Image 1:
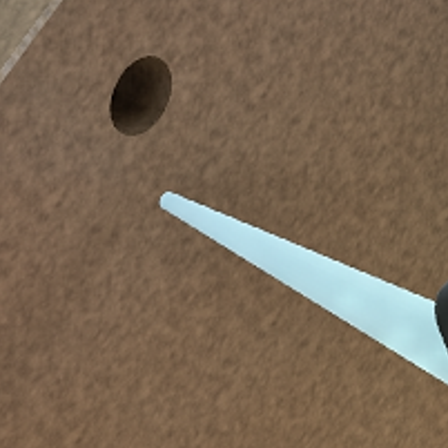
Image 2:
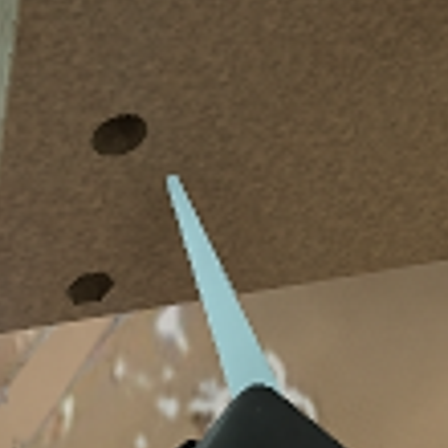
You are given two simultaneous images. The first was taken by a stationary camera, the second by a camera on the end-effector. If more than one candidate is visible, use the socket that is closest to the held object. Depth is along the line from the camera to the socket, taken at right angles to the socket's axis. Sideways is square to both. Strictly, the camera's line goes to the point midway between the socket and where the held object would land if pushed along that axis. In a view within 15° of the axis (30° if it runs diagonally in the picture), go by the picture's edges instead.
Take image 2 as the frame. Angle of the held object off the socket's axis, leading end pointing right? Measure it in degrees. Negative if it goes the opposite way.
0.1

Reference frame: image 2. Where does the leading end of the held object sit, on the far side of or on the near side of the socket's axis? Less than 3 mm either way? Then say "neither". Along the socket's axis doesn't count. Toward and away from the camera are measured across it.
Far side

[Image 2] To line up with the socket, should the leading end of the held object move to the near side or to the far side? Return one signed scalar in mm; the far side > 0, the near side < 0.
-7
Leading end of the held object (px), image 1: [166, 199]
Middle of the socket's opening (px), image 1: [141, 96]
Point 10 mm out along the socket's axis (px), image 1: [230, 138]
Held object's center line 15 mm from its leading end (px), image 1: [302, 269]
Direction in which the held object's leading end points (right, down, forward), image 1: [-0.67, -0.30, 0.68]
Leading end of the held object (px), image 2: [172, 179]
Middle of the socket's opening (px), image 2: [119, 135]
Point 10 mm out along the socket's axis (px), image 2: [143, 202]
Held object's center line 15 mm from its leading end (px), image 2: [212, 283]
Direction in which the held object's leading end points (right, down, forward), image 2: [-0.31, -0.58, 0.75]
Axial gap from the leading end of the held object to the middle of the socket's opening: 3 mm
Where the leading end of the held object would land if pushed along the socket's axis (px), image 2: [164, 160]
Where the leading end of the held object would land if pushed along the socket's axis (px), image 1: [140, 186]
